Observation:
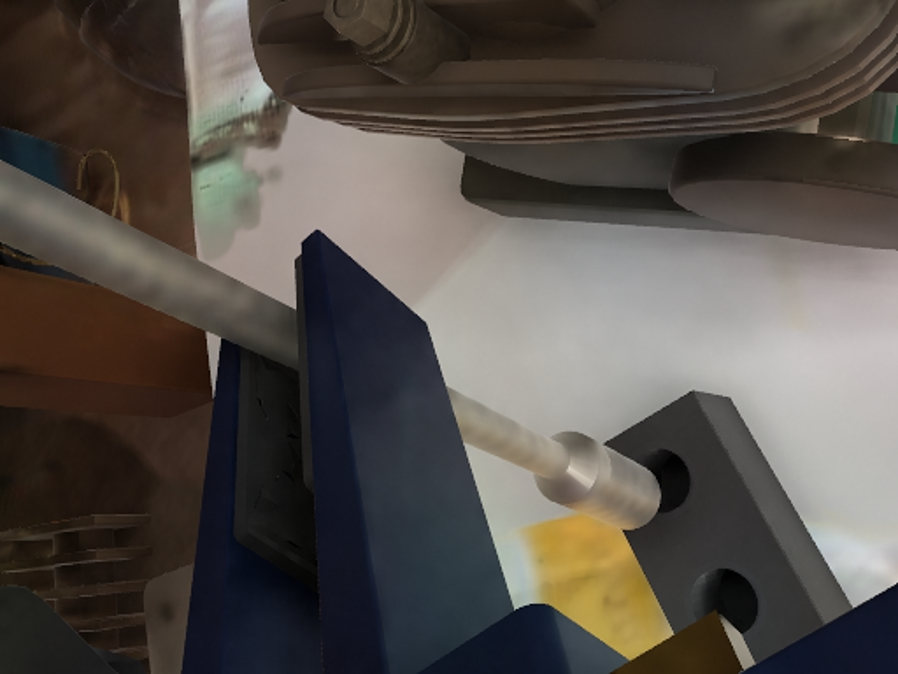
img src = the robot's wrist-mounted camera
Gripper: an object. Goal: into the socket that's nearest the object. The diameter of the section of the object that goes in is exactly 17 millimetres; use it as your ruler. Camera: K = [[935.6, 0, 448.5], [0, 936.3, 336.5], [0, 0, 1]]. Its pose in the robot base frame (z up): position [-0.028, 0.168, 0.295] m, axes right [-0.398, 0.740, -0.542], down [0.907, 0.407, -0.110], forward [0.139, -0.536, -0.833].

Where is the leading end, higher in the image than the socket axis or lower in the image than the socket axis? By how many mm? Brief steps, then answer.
Leading end at (630, 496), socket at (658, 480)
Gap along the axis ≈ 30.1 mm
Pushed straight in, it lands at (670, 493)
Its miss has a component of 13.4 px toward the bottom of the picture
Scale that way ≈ 3.6 px/mm
Offset = 13.4 / 3.6 = 3.7 mm
=> Lower, 3.7 mm

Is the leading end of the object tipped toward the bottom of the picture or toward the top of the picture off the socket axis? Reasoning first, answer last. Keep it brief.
Leading end at (630, 496)
50 mm back along its center line: (534, 454)
If it were straight, that would be at (539, 504)
The difference has a component of 50.1 px toward the top of the picture
At about 4.78 px/mm, that's 50.1 / 4.78 = 10.5 mm
Its rear end leans asin(10.5 / 50) = 12° that way, so its leading end points toward the bottom of the picture
=> Down

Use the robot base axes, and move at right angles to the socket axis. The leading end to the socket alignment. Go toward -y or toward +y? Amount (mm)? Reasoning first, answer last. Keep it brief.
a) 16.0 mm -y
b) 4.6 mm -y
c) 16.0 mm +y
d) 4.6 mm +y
Move toward the bottom of the picture ≈ -3.7 mm, along [0.84, 0.54, 0.00]
Move away from the viewer ≈ 3.1 mm, along [0.54, -0.84, 0.00]
y: -3.7 × 0.54 + 3.1 × -0.84 = -4.6 mm
=> b

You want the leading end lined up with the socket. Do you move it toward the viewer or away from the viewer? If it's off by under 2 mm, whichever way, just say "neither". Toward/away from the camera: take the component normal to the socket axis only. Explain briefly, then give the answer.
Leading end at (630, 496), socket at (658, 480)
Gap along the axis ≈ 30.1 mm
Pushed straight in, it lands at (670, 493)
Its miss has a component of 10.5 px toward the viewer
Scale that way ≈ 3.4 px/mm
Offset = 10.5 / 3.4 = 3.1 mm
=> Away

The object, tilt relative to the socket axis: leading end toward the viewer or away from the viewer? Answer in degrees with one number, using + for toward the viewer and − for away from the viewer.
1

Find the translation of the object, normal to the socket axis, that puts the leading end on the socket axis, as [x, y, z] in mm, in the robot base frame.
[-1.5, -4.6, 0.0]

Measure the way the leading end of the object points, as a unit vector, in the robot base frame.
[0.17, 0.13, -0.98]

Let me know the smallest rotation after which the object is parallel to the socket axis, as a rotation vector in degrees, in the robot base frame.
[-7, 10, 0]

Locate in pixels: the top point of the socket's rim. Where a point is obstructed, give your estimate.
(655, 448)

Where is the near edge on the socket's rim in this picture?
(690, 478)

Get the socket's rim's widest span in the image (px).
65 px

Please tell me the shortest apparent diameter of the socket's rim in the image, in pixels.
61 px

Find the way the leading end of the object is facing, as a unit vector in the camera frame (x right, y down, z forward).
[0.56, 0.31, 0.77]
